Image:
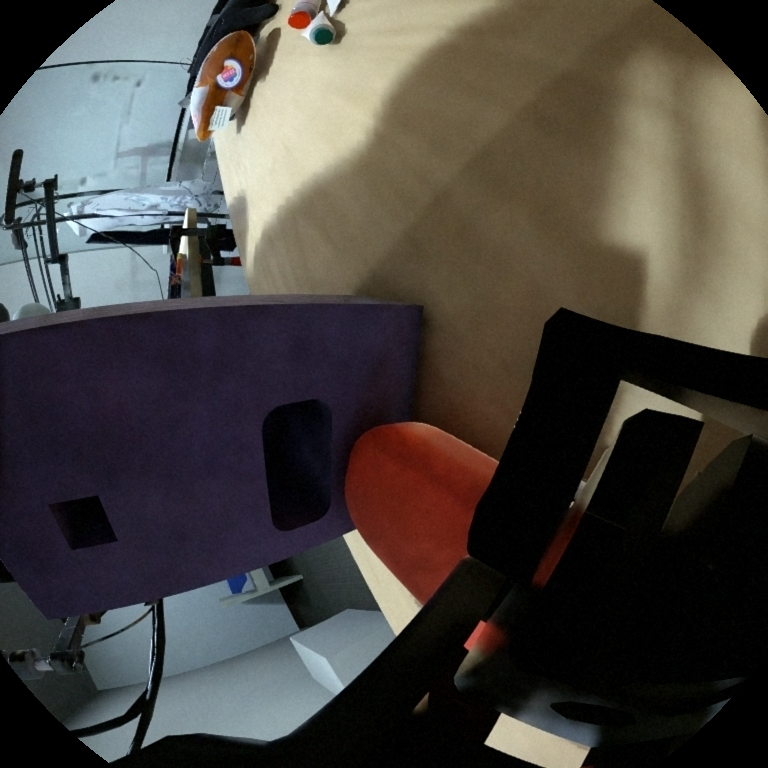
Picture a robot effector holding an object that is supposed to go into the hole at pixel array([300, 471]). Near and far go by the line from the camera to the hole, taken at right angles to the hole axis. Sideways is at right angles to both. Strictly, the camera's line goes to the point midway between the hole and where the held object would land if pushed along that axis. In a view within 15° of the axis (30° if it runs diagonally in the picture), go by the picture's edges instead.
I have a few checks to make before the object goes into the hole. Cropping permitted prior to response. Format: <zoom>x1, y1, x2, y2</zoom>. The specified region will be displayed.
<zoom>180, 340, 560, 720</zoom>
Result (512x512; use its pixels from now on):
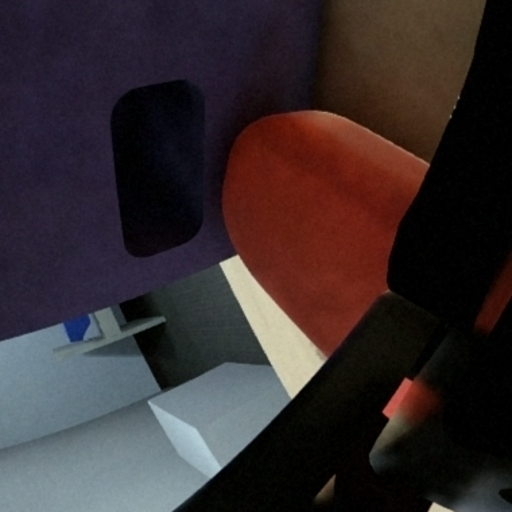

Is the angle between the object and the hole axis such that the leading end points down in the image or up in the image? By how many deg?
4 degrees up

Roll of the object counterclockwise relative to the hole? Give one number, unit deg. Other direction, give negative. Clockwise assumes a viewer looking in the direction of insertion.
-7

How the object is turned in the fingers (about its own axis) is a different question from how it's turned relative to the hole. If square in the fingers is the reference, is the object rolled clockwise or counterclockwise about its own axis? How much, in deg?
0 degrees

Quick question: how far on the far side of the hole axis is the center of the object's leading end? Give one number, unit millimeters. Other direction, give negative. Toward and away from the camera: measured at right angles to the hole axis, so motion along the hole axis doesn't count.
15.2

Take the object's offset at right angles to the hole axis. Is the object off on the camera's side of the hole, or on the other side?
the other side

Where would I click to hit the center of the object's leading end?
[252, 162]

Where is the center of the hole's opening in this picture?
[162, 177]

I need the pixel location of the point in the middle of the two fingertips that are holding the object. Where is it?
[485, 312]

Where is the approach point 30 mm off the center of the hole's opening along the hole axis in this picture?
[250, 266]

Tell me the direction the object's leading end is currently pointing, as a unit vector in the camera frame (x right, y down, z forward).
[-0.60, -0.36, 0.71]

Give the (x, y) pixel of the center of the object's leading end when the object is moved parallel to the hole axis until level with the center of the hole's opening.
[245, 157]
